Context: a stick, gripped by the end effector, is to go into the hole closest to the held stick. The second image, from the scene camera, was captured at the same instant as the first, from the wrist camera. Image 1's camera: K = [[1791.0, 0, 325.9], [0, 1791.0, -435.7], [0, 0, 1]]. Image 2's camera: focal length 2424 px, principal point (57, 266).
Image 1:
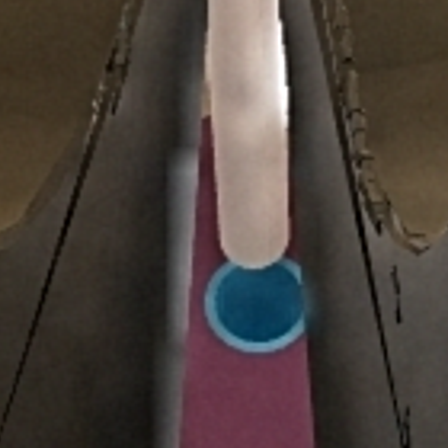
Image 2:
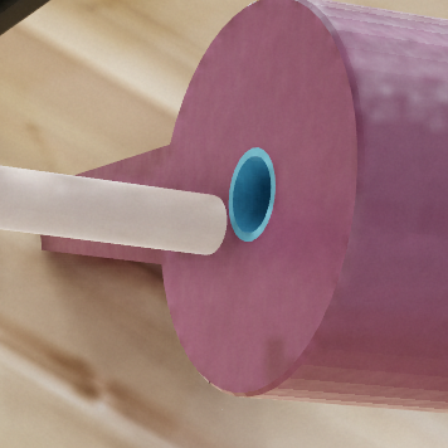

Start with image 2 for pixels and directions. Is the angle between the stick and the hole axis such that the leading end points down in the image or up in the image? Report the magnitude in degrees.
down, 1 deg

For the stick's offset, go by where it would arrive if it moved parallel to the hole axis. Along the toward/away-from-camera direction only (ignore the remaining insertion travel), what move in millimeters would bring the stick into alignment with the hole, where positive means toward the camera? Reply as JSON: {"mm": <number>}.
{"mm": 3.1}

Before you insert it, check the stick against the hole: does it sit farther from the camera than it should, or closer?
Farther

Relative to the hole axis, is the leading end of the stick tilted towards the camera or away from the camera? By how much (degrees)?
away, 2 deg
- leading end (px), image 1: (254, 238)
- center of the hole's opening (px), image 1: (259, 300)
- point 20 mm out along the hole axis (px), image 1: (257, 181)
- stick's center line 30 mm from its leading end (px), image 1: (246, 59)
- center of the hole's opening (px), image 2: (251, 194)
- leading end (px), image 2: (212, 225)
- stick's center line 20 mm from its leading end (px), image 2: (59, 205)
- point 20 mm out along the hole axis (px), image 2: (95, 175)
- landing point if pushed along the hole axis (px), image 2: (234, 227)
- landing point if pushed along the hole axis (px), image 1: (254, 254)
